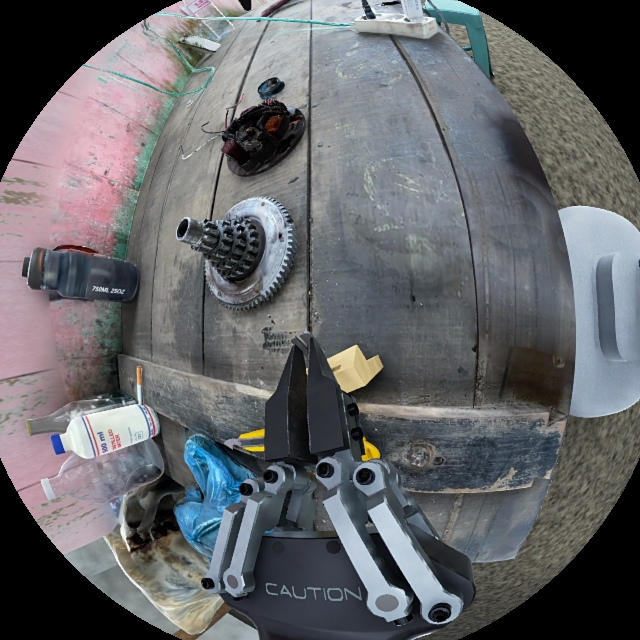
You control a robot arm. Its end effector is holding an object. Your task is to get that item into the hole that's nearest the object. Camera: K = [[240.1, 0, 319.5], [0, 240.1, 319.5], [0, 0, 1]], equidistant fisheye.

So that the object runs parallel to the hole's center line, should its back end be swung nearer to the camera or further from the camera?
further
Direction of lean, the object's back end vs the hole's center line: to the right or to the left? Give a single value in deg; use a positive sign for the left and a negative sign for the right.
+8
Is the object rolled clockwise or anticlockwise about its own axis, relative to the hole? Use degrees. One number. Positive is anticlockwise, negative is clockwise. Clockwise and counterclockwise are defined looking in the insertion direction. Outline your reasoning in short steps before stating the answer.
Across its leading end, its midline runs from (309, 359) to (326, 351)
Matched to the hole, that would run from (309, 358) to (326, 352)
So it's rolled about 0°
Answer: 0
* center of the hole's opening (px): (329, 371)
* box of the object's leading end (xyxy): [309, 350, 326, 360]
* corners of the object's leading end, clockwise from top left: (309, 357), (326, 350), (326, 353), (309, 360)
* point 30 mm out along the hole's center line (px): (299, 327)
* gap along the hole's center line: 11.3 mm
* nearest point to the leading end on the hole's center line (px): (318, 355)
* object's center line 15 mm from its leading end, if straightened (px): (302, 332)
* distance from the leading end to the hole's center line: 0.5 mm
